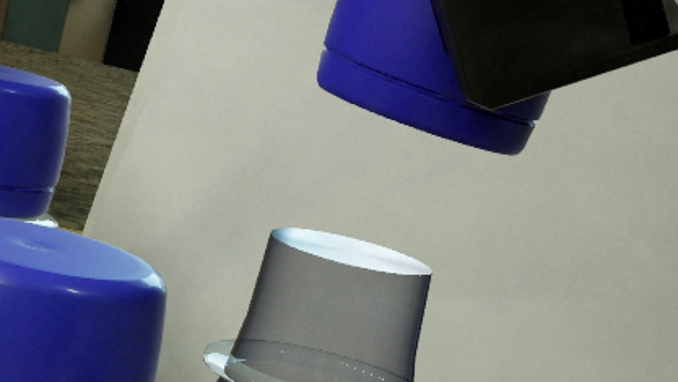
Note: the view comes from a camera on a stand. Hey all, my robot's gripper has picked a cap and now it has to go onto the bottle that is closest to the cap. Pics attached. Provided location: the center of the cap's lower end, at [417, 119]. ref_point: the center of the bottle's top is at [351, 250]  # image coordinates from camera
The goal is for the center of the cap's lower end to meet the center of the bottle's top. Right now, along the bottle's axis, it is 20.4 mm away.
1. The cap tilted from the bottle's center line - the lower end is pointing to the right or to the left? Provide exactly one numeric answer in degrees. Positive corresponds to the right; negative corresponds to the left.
-6
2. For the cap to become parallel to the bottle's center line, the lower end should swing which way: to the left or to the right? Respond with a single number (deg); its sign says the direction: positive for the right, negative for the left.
+6
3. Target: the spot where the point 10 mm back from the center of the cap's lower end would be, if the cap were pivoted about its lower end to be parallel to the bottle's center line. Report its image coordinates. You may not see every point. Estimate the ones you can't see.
[435, 46]
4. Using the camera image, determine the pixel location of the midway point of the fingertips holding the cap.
[412, 17]
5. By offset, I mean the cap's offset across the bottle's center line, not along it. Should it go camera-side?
No.
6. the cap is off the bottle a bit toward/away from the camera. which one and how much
toward, 6.9 mm
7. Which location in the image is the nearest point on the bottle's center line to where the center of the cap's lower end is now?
[386, 106]
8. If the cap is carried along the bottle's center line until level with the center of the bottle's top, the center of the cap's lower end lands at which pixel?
[381, 266]
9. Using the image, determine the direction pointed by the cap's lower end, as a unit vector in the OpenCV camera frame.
[-0.32, 0.94, 0.14]
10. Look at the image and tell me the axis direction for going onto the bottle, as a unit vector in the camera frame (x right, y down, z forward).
[-0.22, 0.97, 0.13]
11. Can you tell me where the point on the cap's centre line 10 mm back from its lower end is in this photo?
[442, 48]
